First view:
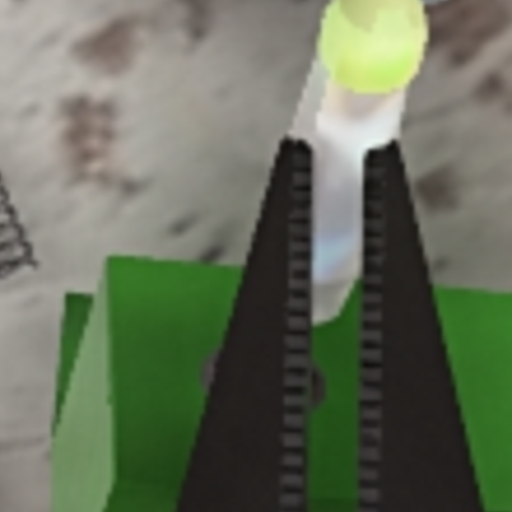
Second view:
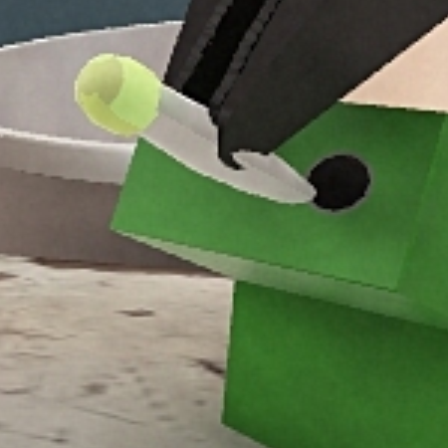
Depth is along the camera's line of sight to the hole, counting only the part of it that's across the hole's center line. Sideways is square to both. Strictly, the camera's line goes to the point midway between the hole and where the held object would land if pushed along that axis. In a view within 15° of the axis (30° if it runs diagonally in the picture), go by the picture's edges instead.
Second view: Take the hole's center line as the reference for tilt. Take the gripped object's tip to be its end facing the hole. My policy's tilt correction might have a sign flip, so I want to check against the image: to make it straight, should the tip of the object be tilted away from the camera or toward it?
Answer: The tip should be tilted toward the camera.
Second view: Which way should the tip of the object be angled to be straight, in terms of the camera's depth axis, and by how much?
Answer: Toward the camera, 5°
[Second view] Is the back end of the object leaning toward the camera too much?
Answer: Yes
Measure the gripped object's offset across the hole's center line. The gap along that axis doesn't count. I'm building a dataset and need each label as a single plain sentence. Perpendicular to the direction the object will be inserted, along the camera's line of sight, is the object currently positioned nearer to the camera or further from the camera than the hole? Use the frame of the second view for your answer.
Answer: It is positioned further from the camera.
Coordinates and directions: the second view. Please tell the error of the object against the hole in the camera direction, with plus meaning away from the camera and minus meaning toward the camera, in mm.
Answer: +1 mm
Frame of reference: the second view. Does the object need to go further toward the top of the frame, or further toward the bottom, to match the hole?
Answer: Further toward the top
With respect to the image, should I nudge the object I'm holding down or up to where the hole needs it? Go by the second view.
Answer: up
